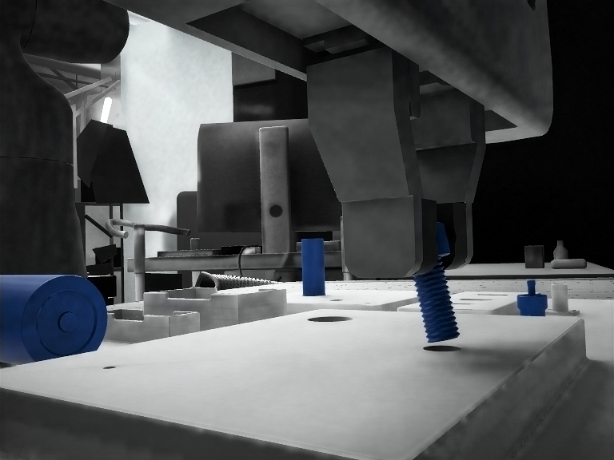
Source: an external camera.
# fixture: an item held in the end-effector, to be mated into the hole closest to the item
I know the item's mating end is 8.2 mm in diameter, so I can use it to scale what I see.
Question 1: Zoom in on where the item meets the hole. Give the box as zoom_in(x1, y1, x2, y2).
zoom_in(370, 230, 510, 370)
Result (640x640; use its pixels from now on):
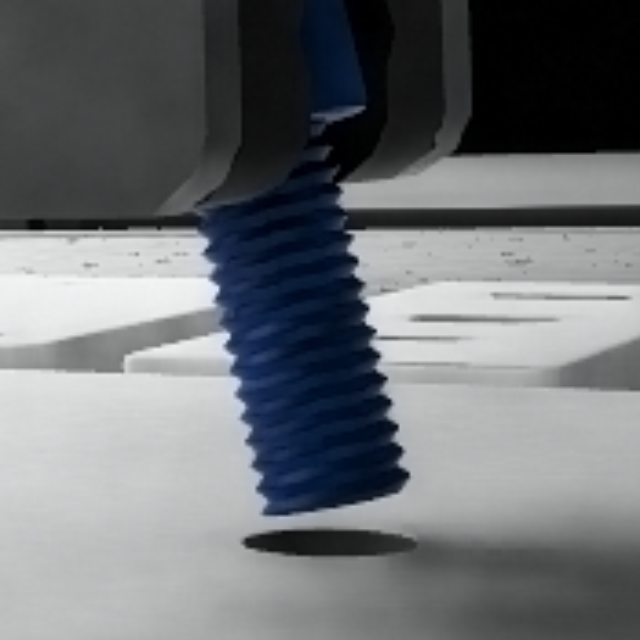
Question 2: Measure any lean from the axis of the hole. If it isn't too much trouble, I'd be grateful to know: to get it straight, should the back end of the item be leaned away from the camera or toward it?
Toward
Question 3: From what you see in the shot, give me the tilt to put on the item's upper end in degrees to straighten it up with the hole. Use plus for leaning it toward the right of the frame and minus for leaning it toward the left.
10.7°
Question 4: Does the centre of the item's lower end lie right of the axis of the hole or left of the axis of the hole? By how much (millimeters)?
Right, 0.5 mm
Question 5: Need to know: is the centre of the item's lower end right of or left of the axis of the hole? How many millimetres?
Right, 0.5 mm
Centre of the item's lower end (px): [336, 501]
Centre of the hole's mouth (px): [329, 541]
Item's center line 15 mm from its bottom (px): [273, 228]
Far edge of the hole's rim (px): [329, 527]
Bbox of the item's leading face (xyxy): [261, 486, 413, 517]
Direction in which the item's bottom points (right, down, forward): [0.19, 0.97, -0.15]
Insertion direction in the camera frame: [0.03, 1.00, -0.04]
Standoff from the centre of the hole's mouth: 2.1 mm
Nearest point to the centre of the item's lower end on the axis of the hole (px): [327, 501]
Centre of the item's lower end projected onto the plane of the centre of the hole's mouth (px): [338, 541]
